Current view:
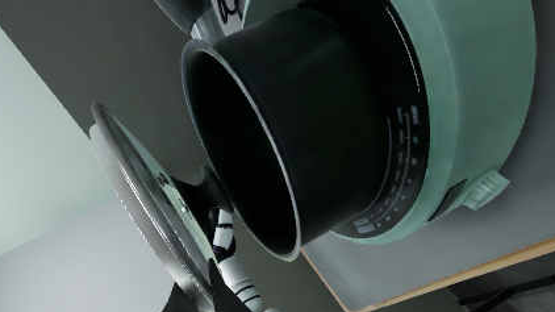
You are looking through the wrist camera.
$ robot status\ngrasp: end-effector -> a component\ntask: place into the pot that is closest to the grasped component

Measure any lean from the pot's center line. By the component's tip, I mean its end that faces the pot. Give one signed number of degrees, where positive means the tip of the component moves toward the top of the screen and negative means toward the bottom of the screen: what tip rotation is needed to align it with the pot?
-3.2
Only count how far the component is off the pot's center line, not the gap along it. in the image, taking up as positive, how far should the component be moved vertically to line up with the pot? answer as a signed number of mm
+10 mm
